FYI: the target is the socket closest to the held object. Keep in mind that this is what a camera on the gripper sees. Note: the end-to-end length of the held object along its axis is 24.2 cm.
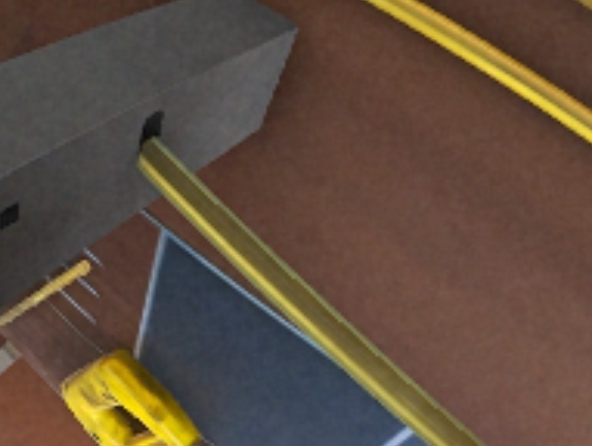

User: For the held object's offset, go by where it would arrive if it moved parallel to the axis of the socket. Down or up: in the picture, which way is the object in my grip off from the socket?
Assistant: down

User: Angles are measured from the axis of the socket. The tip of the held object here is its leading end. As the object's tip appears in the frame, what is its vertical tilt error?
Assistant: Tip tilted up

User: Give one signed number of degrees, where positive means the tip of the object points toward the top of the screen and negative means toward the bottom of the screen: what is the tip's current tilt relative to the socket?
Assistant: 7

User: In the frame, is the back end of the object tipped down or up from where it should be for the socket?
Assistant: down
